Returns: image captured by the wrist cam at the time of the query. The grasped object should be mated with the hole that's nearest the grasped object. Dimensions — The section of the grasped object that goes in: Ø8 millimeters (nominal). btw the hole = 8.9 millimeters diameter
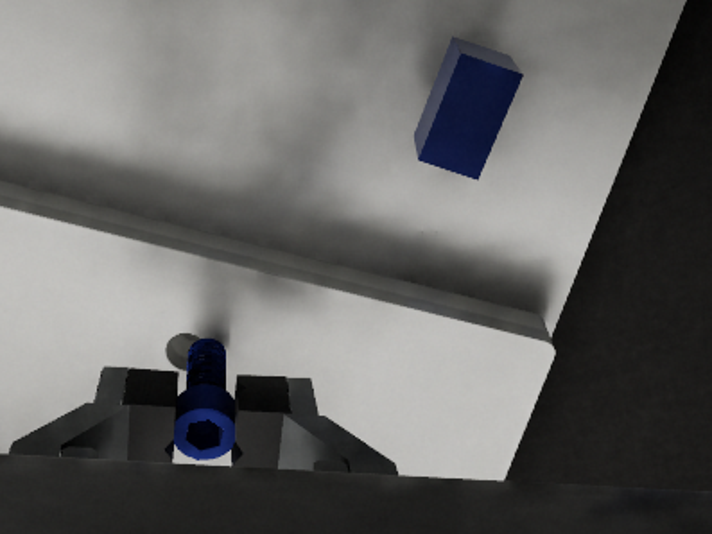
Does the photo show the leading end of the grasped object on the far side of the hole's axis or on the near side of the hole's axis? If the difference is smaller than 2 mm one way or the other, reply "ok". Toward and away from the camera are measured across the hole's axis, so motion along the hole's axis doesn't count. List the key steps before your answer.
Leading end at (207, 352), hole at (186, 352)
Gap along the axis ≈ 2.5 mm
Pushed straight in, it lands at (208, 347)
Its miss has a component of 11.7 px to the near side
Scale that way ≈ 4.06 px/mm
Offset = 11.7 / 4.06 = 2.9 mm
Final answer: Near side

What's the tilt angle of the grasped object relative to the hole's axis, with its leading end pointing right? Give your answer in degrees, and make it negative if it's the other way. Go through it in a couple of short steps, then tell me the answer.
Leading end at (207, 352)
20 mm back along its center line: (205, 408)
If it were straight, that would be at (192, 399)
The difference has a component of 15.0 px right
At about 5.13 px/mm, that's 15.0 / 5.13 = 2.9 mm
Its rear end leans asin(2.9 / 20) = 8° that way, so its leading end points left
Final answer: -8

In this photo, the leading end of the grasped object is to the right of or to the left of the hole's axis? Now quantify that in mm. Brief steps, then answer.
Leading end at (207, 352), hole at (186, 352)
Gap along the axis ≈ 2.5 mm
Pushed straight in, it lands at (208, 347)
Its miss has a component of 19.4 px right
Scale that way ≈ 4.64 px/mm
Offset = 19.4 / 4.64 = 4.2 mm
Final answer: 4.2 mm right

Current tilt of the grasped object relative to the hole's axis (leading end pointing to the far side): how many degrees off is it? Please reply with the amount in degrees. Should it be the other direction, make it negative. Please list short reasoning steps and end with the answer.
Leading end at (207, 352)
20 mm back along its center line: (205, 408)
If it were straight, that would be at (192, 399)
The difference has a component of 5.2 px to the far side
At about 4.39 px/mm, that's 5.2 / 4.39 = 1.2 mm
Its rear end leans asin(1.2 / 20) = 3° that way, so its leading end points to the near side
Final answer: -3
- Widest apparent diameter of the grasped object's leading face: 38 px
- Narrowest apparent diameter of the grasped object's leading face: 31 px
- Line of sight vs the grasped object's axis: 33°
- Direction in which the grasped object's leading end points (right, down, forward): [-0.03, -0.50, 0.87]
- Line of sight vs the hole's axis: 29°
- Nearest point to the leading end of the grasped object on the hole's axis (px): (184, 357)
